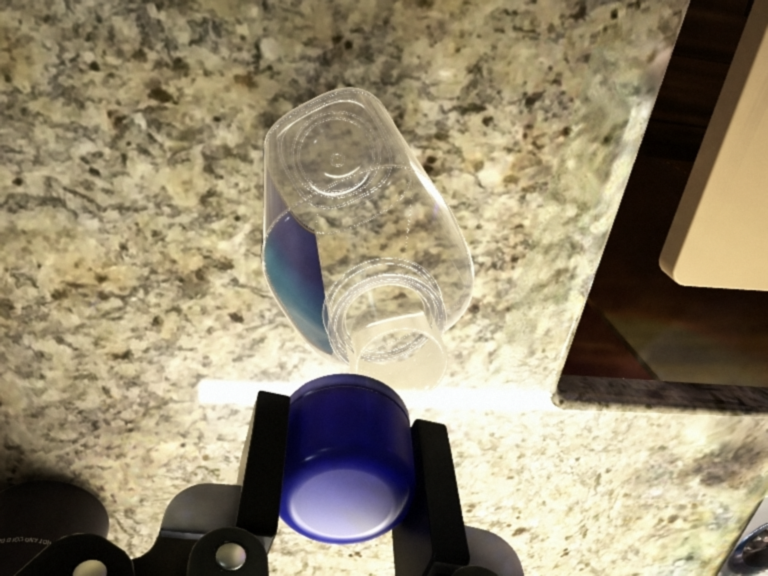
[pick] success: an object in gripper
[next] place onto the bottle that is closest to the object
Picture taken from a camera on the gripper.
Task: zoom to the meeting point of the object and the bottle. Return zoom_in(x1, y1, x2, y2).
zoom_in(80, 170, 460, 550)
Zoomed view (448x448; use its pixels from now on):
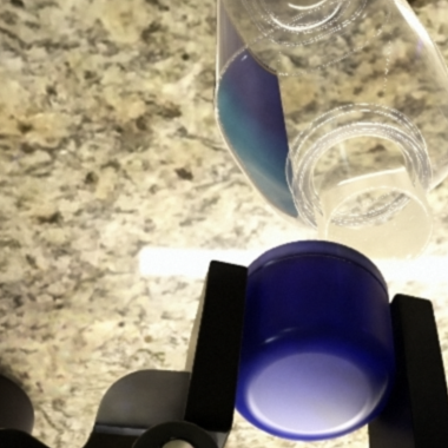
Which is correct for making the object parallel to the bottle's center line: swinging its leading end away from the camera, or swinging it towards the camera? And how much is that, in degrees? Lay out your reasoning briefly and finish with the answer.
If it were straight, the object would be seen about 42° from end-on
It's seen about 43° from end-on
Its tail end leans 43 - 42 = 1° away from the camera, so its leading end points towards the camera
Answer: away, 1°
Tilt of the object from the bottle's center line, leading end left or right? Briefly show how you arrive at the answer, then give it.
Leading end at (311, 299)
20 mm back along its center line: (311, 378)
If it were straight, that would be at (323, 375)
The difference has a component of 12.6 px left
At about 5.7 px/mm, that's 12.6 / 5.7 = 2.2 mm
Its tail end leans asin(2.2 / 20) = 6° that way, so its leading end points right
Answer: right
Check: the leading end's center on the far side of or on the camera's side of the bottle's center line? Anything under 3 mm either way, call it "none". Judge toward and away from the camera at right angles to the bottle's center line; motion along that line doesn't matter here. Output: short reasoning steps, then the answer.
Leading end at (311, 299), bottle at (377, 231)
Gap along the axis ≈ 14.5 mm
Pushed straight on, it lands at (304, 254)
Its miss has a component of 5.6 px away from the camera
Scale that way ≈ 3.68 px/mm
Offset = 5.6 / 3.68 = 1.5 mm
Answer: none
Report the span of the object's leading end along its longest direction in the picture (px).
155 px
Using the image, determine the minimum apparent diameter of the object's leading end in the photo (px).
115 px
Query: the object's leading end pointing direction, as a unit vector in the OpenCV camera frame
[-0.05, -0.51, 0.86]
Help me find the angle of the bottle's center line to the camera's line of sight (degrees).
38°
